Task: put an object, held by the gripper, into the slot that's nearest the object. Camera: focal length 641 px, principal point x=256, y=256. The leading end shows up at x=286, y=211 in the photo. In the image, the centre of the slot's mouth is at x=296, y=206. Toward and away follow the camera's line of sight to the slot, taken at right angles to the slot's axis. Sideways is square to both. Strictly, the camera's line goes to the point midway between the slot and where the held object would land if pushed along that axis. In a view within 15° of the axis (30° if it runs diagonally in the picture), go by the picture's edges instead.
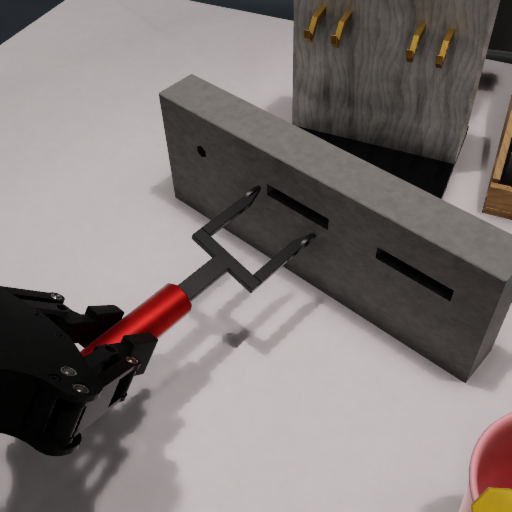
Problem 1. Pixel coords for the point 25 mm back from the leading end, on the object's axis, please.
x=257, y=234

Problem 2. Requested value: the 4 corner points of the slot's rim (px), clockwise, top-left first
x=266, y=183, x=328, y=219, x=327, y=230, x=267, y=194

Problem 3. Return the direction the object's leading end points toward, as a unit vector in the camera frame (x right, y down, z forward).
[0.67, -0.55, 0.50]

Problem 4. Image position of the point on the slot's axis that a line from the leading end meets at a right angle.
x=289, y=212

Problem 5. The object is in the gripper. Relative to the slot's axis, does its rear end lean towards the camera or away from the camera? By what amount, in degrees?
1 degree towards

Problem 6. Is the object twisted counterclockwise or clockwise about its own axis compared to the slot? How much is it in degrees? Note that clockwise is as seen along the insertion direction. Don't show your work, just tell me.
16 degrees clockwise

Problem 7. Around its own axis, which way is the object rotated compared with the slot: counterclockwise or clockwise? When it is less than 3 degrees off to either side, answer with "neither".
clockwise

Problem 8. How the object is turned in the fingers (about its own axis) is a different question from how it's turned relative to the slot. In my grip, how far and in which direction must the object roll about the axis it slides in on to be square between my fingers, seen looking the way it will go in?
17° counterclockwise

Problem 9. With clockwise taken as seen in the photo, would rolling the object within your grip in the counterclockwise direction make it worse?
No

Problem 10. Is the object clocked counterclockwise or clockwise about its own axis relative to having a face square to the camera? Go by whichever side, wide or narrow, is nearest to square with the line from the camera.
counterclockwise
